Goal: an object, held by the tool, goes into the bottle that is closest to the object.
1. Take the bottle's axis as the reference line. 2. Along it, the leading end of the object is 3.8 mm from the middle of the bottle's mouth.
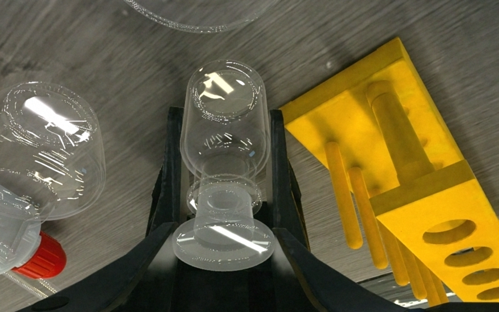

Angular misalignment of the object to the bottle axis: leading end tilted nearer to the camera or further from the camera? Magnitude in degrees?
0 degrees
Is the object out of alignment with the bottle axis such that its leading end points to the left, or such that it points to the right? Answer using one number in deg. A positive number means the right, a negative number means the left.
1
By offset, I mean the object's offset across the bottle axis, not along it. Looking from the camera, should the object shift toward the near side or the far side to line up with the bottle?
Far side
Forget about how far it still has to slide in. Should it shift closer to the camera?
No
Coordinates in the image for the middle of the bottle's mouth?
(224, 203)
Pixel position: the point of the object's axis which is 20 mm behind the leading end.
(223, 243)
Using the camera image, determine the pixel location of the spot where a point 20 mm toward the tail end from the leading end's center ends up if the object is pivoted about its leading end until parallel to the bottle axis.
(224, 243)
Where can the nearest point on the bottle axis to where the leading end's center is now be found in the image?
(224, 211)
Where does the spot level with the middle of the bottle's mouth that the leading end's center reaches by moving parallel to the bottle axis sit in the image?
(225, 192)
